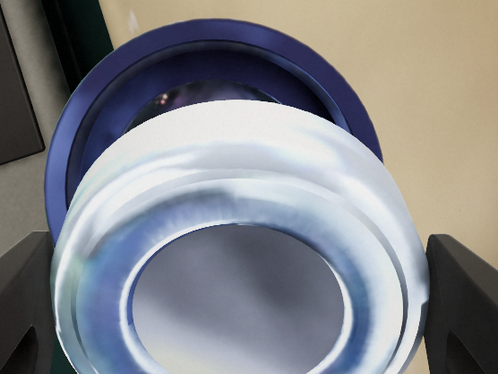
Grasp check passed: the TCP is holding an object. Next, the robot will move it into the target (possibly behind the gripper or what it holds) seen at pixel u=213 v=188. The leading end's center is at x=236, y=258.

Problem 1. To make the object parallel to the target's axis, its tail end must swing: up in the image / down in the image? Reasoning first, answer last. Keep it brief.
Leading end at x=236, y=258
10 mm back along its center line: x=237, y=295
If it were straight, that would be at x=236, y=268
The difference has a component of 28.7 px down in the image
At about 6.3 px/mm, that's 28.7 / 6.3 = 4.6 mm
Its tail end leans asin(4.6 / 10) = 27° that way, so its leading end points up in the image
Final answer: up
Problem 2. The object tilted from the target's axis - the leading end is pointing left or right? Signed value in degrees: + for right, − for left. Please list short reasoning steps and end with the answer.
Leading end at x=236, y=258
10 mm back along its center line: x=237, y=295
If it were straight, that would be at x=236, y=268
The difference has a component of 0.1 px right
At about 6.26 px/mm, that's 0.1 / 6.26 = 0.0 mm
Its tail end leans asin(0.0 / 10) = 0° that way
Final answer: 0
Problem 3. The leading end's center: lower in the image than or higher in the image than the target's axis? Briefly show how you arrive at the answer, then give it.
Leading end at x=236, y=258, target at x=213, y=188
Gap along the axis ≈ 26.2 mm
Pushed straight in, it lands at x=235, y=238
Its miss has a component of 50.1 px down in the image
Scale that way ≈ 4.82 px/mm
Offset = 50.1 / 4.82 = 10.4 mm
Final answer: lower
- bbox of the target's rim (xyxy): [66, 40, 361, 336]
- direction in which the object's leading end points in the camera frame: [0.04, -0.42, 0.90]
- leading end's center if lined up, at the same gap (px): x=209, y=197
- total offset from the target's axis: 11.3 mm
